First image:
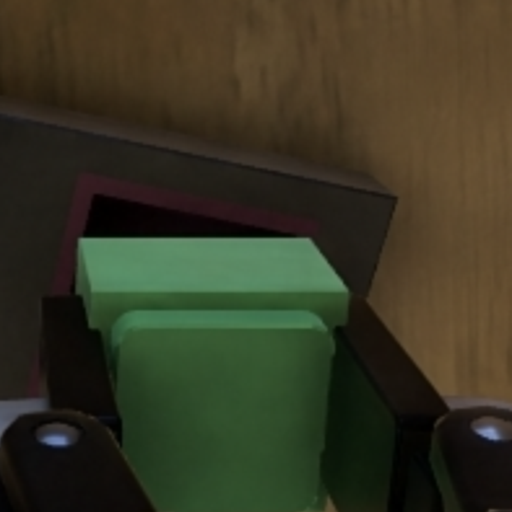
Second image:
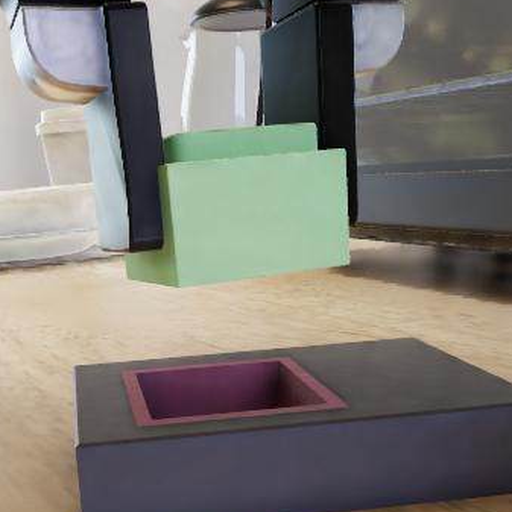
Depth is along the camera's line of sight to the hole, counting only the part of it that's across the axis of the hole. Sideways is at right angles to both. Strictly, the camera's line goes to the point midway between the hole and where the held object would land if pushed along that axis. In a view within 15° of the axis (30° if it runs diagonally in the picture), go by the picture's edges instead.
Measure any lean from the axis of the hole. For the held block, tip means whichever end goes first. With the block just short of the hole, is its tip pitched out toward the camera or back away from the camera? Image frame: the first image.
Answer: Out toward the camera
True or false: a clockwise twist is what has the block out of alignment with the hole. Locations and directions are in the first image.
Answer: False
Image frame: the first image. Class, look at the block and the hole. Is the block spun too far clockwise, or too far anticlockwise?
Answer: anticlockwise
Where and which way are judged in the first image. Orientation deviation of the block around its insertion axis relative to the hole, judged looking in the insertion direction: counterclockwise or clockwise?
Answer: counterclockwise
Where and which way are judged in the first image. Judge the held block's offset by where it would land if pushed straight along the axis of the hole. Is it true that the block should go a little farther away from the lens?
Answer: Yes
